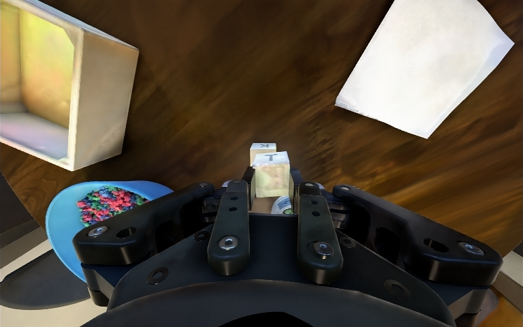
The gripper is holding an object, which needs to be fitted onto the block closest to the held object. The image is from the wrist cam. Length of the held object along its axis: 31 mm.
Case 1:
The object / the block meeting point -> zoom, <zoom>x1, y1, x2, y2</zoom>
<zoom>210, 100, 310, 200</zoom>
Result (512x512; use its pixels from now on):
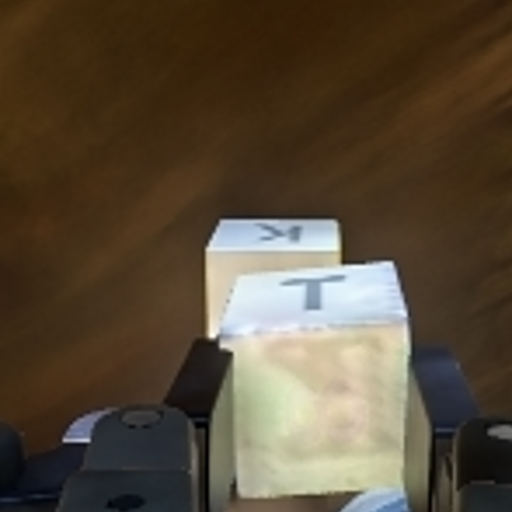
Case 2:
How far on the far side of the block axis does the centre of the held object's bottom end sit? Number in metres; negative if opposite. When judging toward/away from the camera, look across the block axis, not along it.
-0.0046
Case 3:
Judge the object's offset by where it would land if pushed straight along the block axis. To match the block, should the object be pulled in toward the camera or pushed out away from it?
Pushed out
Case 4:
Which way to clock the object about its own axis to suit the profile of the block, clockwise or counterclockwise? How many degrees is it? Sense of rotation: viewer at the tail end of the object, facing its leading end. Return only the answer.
6.2 degrees clockwise
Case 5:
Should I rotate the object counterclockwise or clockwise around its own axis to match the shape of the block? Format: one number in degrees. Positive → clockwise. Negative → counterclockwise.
6.2
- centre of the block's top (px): (272, 313)
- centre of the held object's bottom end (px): (320, 341)
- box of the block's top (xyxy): [204, 247, 341, 376]
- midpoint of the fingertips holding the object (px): (319, 400)
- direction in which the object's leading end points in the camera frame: [0.06, -0.34, 0.94]
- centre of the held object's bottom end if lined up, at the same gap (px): (264, 358)
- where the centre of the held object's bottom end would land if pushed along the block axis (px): (320, 298)
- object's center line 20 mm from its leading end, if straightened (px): (319, 383)
